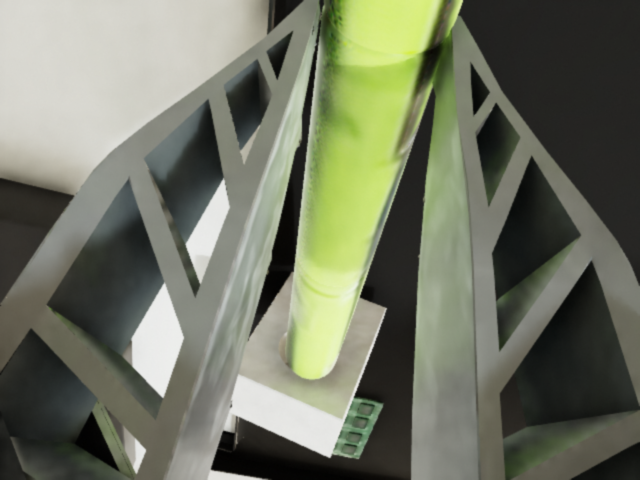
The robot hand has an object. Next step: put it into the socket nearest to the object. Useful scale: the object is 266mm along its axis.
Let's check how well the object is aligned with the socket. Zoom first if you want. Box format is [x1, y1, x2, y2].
[180, 160, 480, 460]
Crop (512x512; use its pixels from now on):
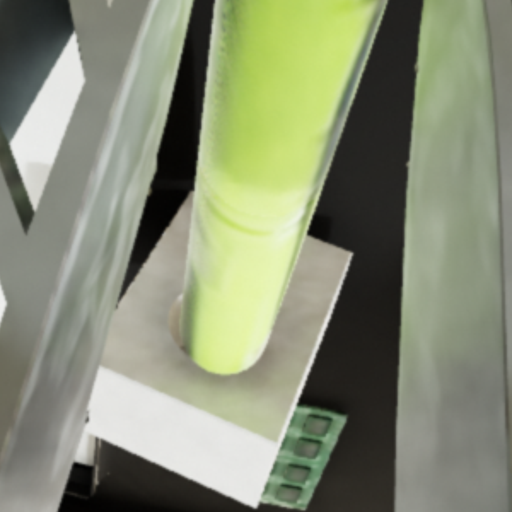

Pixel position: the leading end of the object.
[224, 333]

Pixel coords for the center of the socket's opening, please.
[215, 323]

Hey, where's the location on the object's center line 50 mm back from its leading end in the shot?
[249, 225]

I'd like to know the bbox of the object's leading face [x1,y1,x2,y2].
[181, 293, 266, 375]

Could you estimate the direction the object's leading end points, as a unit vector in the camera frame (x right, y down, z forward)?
[-0.10, 0.55, 0.83]

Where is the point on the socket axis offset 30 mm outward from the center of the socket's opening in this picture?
[235, 234]

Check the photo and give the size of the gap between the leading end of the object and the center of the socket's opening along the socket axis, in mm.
6.0 mm

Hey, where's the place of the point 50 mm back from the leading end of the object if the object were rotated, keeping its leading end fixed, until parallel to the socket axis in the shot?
[263, 165]

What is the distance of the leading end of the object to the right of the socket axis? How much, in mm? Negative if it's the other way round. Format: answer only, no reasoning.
2.3

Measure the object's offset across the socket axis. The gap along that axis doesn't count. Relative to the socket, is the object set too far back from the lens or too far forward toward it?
Too far forward toward the lens, 6.5 mm.

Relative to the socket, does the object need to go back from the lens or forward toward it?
Back from the lens, 6.5 mm.

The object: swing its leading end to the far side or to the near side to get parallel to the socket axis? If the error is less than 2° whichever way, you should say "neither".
near side

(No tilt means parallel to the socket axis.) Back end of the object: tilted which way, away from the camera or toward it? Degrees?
Toward the camera, 15°
